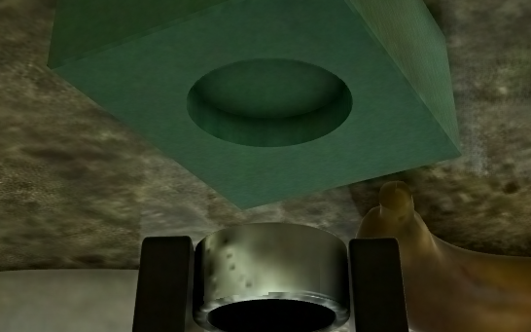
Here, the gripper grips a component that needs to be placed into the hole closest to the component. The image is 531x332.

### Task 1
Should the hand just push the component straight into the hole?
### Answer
Not yet. Shift the component 4.5 mm further from the camera. Then guide it straight in.

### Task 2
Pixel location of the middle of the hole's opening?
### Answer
(269, 106)

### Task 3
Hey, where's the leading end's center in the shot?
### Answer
(271, 251)

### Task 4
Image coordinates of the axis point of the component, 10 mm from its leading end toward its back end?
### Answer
(271, 313)

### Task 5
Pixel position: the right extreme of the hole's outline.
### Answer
(352, 105)

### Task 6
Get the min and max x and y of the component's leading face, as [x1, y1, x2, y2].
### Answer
[194, 221, 347, 277]

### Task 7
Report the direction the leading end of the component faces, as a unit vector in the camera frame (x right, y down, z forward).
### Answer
[-0.01, -0.87, 0.50]

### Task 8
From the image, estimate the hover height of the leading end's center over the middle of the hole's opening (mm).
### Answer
29.7

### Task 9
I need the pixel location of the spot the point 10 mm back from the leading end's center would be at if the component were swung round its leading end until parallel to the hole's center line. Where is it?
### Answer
(271, 313)

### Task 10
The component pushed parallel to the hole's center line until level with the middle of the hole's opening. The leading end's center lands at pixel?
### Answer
(269, 92)

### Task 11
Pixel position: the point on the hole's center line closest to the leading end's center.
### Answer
(271, 262)
